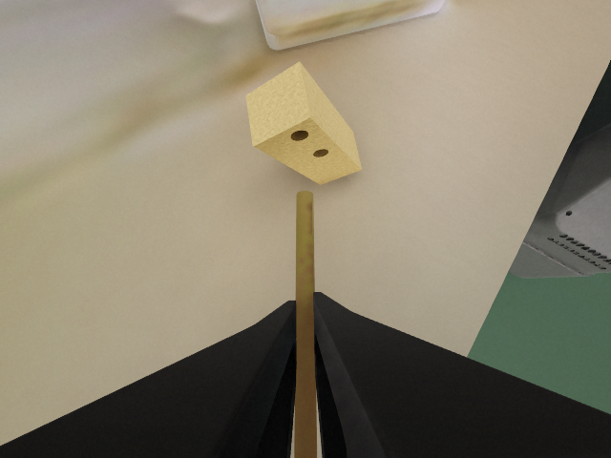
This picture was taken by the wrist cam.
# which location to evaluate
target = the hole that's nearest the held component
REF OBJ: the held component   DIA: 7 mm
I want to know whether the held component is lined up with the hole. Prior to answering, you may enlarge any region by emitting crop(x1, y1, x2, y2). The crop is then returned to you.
crop(190, 90, 380, 280)
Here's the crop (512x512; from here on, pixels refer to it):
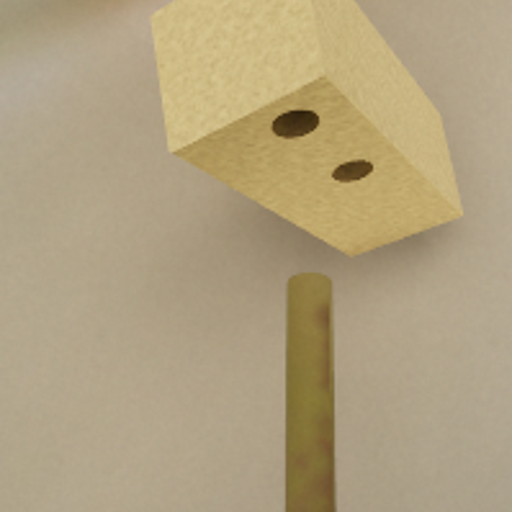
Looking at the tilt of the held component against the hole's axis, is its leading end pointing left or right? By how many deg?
9° right
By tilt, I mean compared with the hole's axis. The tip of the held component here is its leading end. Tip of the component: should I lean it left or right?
Left.
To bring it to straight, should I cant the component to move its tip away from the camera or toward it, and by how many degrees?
Tip toward the camera, 6°
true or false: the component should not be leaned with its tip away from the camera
true
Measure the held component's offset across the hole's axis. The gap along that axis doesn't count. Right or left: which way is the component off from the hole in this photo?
It's off to the left.
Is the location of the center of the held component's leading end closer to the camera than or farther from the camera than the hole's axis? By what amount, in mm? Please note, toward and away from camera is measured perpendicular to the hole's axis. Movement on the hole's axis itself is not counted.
6 mm closer
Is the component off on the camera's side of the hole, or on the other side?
the camera's side
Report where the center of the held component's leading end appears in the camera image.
x=309, y=281
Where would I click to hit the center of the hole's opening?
x=295, y=124
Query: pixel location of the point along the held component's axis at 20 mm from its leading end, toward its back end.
x=310, y=410
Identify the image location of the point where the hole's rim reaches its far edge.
x=297, y=137
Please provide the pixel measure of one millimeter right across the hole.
6.0
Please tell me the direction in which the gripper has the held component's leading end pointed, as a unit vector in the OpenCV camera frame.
[0.00, -0.95, 0.30]
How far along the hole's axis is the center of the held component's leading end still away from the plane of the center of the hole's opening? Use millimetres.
30 mm
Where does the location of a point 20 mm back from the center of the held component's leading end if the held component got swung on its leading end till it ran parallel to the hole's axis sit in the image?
x=332, y=411
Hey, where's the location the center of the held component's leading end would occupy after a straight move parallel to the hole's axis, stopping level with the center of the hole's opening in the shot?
x=278, y=107
